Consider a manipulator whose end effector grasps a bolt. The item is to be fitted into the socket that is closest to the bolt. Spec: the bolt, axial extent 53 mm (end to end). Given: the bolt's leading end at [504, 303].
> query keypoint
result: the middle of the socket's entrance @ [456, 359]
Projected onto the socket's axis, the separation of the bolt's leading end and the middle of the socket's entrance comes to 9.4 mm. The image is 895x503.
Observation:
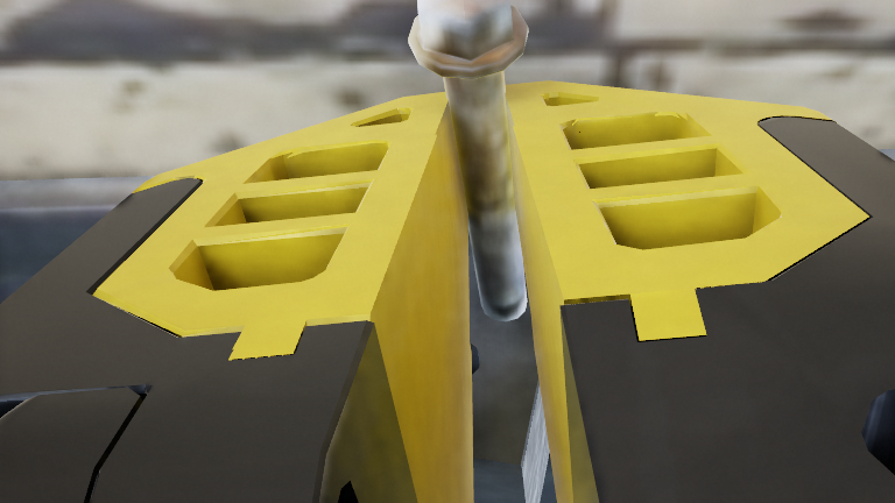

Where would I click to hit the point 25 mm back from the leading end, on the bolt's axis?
[488, 183]
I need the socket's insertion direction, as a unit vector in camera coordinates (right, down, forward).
[0.10, 0.59, 0.80]
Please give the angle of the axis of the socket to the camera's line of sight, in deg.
31.0
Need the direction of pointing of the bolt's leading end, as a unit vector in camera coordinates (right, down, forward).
[0.12, 0.59, 0.80]
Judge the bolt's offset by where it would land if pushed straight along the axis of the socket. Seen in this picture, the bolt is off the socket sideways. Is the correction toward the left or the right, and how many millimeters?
Toward the left, 7.5 mm
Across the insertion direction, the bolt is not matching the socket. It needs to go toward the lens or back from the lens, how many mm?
Toward the lens, 1.9 mm.
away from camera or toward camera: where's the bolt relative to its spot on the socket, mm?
away from camera, 1.9 mm
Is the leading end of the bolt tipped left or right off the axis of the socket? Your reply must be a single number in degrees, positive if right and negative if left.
+0.8
